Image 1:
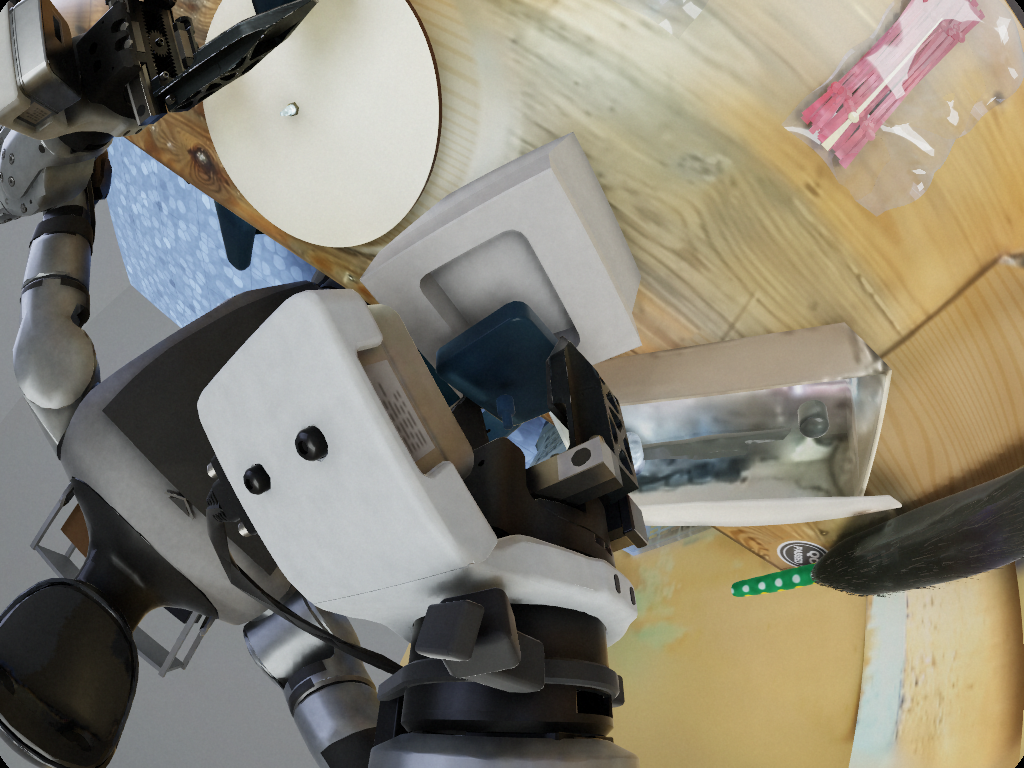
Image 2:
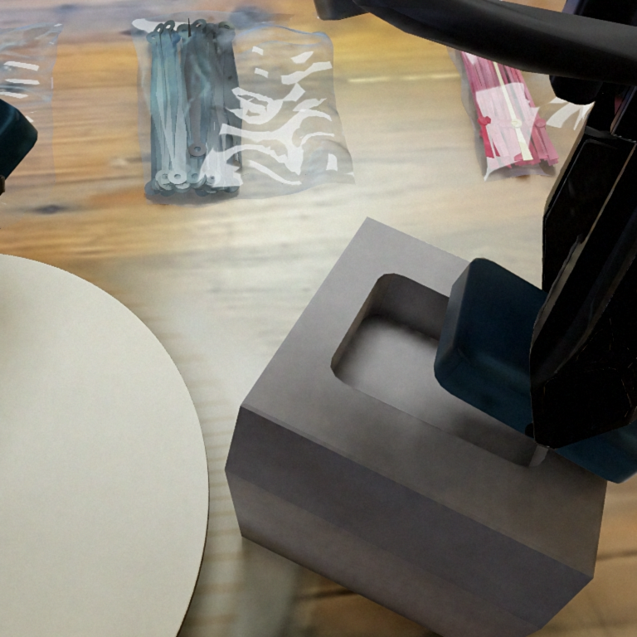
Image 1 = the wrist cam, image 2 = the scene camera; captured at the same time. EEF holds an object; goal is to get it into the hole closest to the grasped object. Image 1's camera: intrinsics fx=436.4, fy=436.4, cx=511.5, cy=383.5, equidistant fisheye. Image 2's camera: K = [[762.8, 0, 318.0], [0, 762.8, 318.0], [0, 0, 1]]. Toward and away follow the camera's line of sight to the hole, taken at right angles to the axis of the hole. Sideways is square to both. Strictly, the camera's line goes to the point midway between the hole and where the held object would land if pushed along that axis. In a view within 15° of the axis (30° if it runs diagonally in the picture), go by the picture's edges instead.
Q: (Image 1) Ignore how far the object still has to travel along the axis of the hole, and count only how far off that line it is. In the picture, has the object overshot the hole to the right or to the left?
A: It has overshot to the right.
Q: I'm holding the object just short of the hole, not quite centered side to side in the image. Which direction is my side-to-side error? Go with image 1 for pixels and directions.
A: Rightward.
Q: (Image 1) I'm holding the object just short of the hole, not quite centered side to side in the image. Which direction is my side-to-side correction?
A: Leftward.
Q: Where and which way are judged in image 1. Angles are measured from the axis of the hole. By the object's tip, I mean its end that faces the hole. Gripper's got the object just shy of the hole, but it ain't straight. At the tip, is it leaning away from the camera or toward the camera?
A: Toward
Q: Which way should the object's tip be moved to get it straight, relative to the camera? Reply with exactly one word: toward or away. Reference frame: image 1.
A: away
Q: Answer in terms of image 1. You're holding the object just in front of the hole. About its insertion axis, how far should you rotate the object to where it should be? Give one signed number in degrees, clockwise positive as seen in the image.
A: +6°
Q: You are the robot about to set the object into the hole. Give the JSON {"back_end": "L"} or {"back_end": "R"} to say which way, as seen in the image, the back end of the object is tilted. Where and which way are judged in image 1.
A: {"back_end": "R"}
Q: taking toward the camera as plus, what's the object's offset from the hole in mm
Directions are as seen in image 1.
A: -19 mm
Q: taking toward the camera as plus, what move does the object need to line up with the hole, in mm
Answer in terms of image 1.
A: +19 mm
